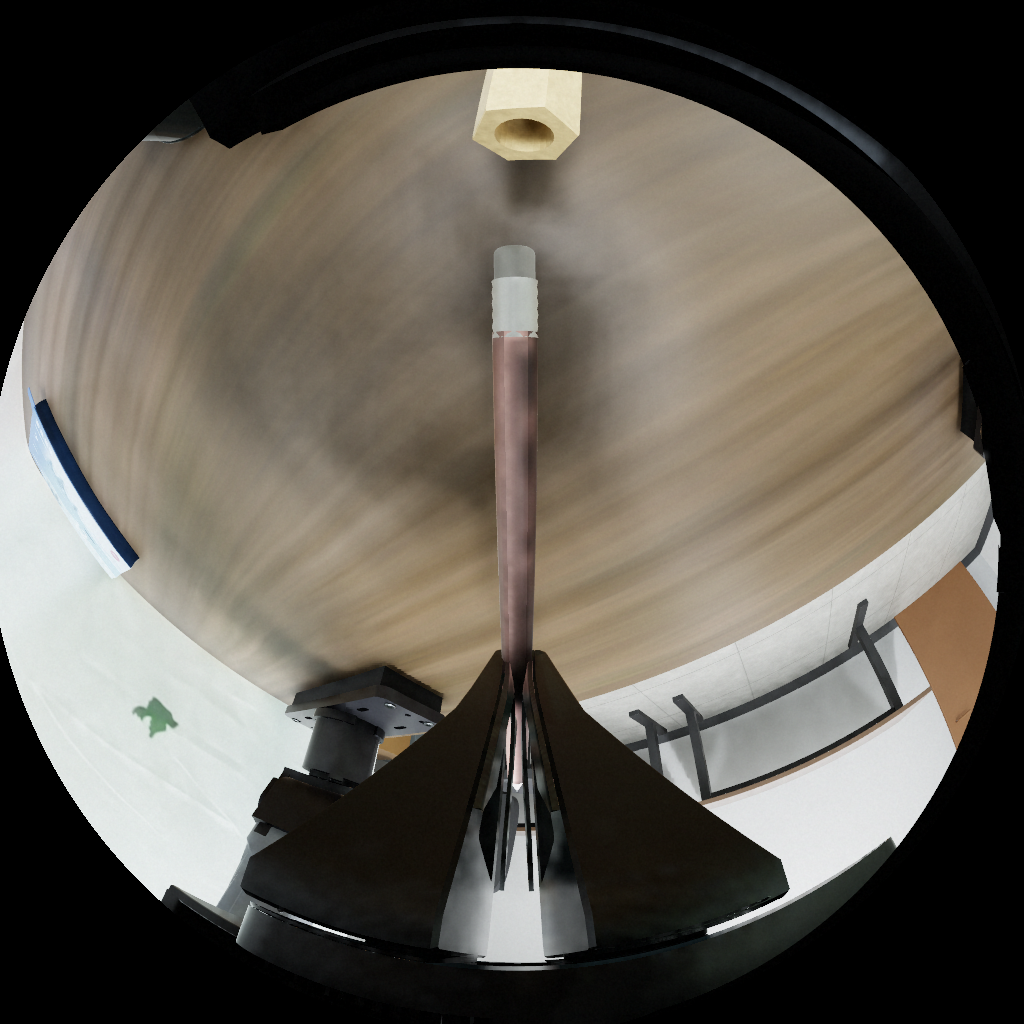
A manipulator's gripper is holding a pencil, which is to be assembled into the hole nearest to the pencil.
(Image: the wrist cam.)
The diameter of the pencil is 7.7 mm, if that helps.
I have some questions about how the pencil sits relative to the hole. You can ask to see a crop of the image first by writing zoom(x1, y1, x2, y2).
zoom(350, 20, 740, 410)
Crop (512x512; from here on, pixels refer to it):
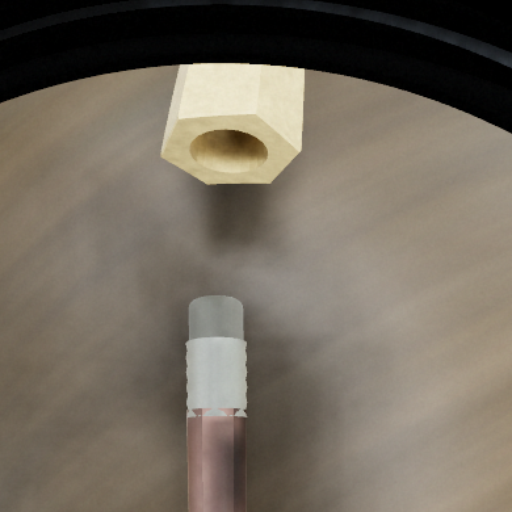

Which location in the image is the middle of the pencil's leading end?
(215, 300)

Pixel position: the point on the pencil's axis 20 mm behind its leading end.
(217, 447)

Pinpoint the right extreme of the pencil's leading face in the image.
(242, 300)

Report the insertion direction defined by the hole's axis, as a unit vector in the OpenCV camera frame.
[0.09, -0.94, -0.32]

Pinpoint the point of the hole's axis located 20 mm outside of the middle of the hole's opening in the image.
(216, 256)

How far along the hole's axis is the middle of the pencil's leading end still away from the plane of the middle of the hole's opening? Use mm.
27 mm

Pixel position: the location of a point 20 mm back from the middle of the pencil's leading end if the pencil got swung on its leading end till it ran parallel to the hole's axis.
(201, 446)

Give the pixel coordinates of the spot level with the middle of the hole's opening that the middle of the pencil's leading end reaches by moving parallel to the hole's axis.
(232, 152)

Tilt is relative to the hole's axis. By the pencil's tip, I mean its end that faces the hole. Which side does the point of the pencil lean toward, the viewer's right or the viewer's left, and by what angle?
The viewer's left, 6°

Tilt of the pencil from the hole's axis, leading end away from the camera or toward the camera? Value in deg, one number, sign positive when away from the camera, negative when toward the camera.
-6

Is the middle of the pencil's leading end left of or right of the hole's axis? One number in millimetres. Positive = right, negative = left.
+1

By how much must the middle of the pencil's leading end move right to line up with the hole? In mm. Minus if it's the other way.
-1

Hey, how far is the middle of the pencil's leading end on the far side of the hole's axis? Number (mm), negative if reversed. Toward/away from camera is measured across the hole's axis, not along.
0

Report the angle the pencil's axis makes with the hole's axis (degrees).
9 degrees
